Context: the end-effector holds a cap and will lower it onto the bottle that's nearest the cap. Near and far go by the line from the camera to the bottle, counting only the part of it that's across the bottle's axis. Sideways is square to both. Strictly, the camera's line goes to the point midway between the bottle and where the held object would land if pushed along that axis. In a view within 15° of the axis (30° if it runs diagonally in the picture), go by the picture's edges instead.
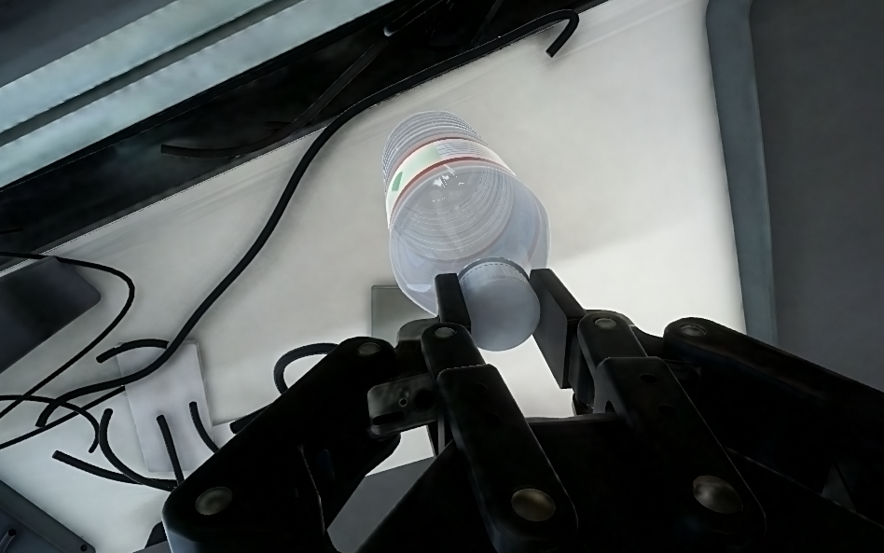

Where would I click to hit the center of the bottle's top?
(487, 286)
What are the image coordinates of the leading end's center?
(490, 294)
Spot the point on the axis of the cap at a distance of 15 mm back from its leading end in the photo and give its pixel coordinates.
(498, 314)
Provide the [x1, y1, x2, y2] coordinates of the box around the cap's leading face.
[449, 255, 531, 331]
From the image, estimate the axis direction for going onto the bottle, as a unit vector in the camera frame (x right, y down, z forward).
[-0.09, -0.44, 0.89]
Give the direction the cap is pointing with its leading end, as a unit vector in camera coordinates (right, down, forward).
[-0.04, -0.36, 0.93]
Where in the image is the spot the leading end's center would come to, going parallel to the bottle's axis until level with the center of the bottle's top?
(485, 283)
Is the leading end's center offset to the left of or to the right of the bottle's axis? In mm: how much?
Left, 0.1 mm
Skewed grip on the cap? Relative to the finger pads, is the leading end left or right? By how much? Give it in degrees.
0°
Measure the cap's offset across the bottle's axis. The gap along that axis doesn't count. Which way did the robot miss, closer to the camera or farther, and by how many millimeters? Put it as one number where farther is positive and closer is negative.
-1.7 mm
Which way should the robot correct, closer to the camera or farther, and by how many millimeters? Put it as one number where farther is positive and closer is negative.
+1.7 mm
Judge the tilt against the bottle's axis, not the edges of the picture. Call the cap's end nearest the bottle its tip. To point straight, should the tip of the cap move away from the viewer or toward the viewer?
toward
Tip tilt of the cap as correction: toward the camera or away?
As correction, the tip should be tilted 6° toward the camera.
